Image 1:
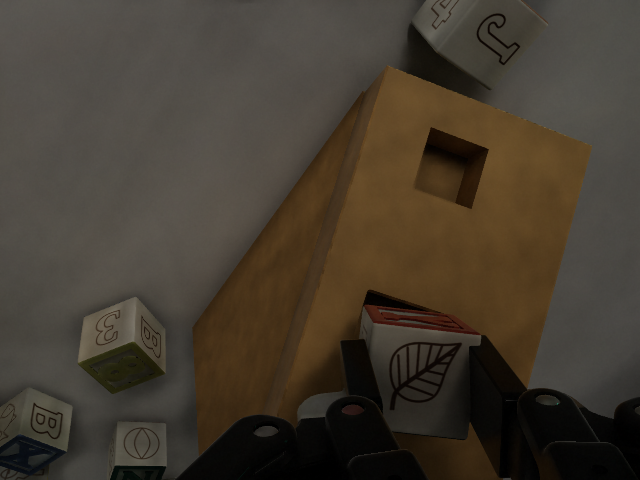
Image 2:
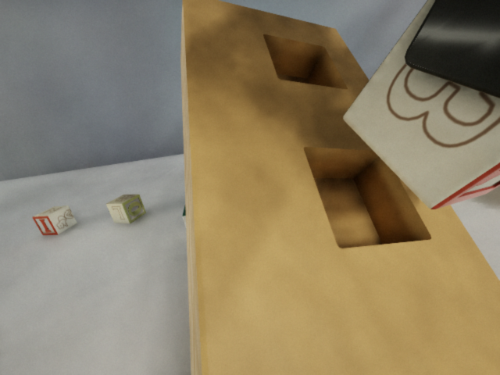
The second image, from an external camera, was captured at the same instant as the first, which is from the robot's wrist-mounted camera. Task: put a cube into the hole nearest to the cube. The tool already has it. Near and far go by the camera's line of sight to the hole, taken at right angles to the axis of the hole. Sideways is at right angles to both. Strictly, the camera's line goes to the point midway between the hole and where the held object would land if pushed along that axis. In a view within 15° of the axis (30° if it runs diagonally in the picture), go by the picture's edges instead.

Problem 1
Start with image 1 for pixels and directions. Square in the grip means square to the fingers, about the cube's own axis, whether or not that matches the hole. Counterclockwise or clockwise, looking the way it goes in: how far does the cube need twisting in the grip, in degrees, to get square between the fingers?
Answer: counterclockwise, 9 degrees
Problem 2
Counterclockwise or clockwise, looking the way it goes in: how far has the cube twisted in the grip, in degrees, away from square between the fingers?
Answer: clockwise, 9 degrees
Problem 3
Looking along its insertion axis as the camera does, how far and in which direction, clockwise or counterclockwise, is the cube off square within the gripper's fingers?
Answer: It's 9° clockwise off square in the fingers.
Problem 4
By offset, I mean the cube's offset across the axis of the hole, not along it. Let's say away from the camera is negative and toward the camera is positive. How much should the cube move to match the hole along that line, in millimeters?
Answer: -3 mm
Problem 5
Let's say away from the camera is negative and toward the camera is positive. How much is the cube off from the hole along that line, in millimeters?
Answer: +3 mm
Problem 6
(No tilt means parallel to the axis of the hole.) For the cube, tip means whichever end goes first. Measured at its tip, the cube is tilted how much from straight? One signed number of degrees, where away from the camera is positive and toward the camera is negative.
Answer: +6°
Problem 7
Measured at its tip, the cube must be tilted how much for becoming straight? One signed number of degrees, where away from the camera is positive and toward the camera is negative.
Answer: -6°
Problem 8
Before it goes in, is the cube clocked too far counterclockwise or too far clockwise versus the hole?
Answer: counterclockwise
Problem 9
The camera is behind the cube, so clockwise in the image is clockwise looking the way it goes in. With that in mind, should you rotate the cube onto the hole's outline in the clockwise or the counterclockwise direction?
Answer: Rotate it in the clockwise direction.
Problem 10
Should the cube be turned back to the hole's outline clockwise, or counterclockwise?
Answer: clockwise
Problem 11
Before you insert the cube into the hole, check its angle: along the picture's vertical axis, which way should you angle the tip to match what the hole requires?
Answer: Down
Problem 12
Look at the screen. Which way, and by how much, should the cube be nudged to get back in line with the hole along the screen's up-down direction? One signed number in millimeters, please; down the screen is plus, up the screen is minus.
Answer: -1 mm
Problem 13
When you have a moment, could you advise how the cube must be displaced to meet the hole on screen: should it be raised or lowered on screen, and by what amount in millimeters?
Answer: Raised, 1 mm
